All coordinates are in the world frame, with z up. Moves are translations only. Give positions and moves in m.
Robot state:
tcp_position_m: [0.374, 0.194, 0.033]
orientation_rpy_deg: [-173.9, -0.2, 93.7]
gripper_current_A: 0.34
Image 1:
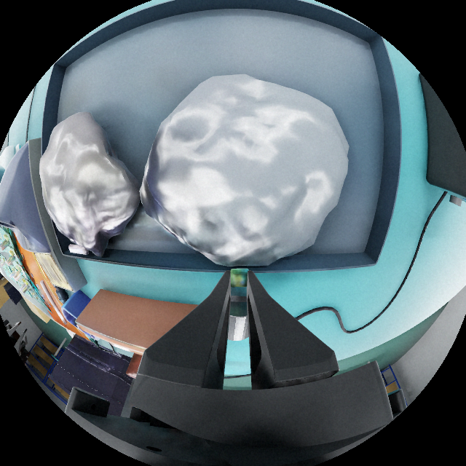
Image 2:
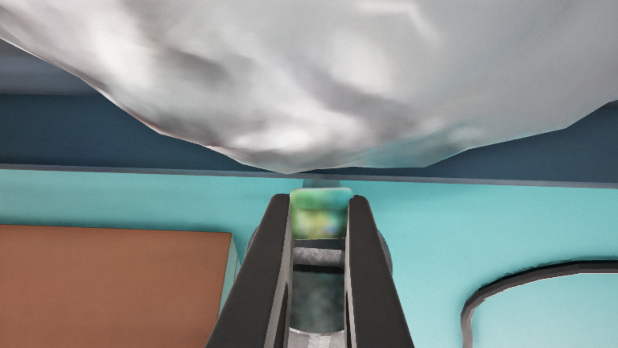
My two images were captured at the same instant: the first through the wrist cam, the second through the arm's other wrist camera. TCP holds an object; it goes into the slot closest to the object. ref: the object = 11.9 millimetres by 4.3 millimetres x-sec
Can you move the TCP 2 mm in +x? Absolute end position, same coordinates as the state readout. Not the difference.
[0.376, 0.194, 0.033]
